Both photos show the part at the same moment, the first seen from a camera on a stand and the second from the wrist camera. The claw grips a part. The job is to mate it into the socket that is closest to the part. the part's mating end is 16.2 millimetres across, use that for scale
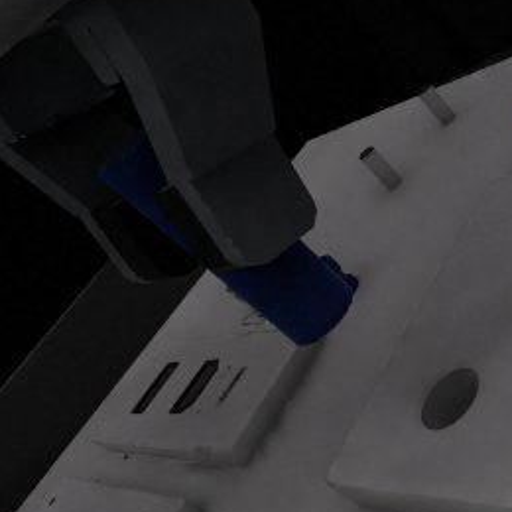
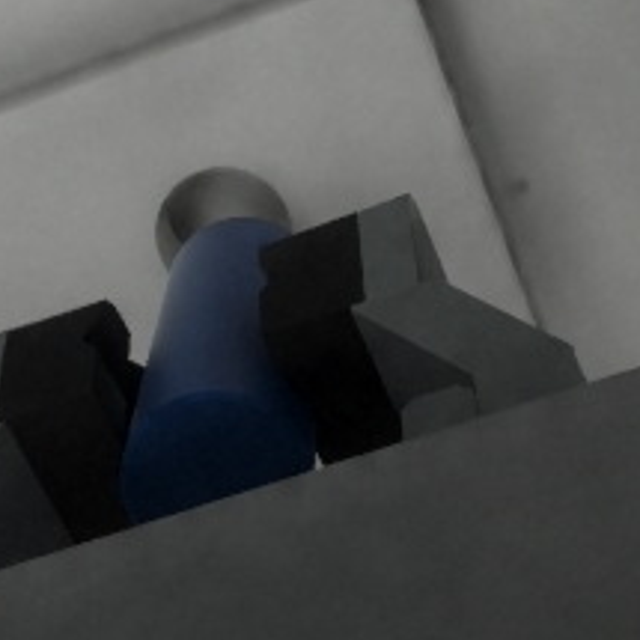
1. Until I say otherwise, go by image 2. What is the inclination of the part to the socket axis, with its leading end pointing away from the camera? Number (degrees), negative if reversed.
-1
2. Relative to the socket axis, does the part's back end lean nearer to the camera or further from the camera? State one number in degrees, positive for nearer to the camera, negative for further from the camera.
-1
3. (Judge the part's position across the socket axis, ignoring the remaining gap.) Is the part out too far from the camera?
No
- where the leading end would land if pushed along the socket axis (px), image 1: [429, 406]
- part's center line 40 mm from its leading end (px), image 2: [221, 438]
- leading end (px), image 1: [324, 316]
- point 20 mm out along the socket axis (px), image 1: [392, 347]
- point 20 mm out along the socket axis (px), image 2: [214, 283]
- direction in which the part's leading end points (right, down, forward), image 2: [0.05, -0.28, 0.96]
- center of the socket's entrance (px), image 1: [449, 397]
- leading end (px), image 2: [244, 288]
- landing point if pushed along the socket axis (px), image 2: [258, 201]
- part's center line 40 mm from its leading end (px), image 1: [175, 180]
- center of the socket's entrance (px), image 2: [224, 234]
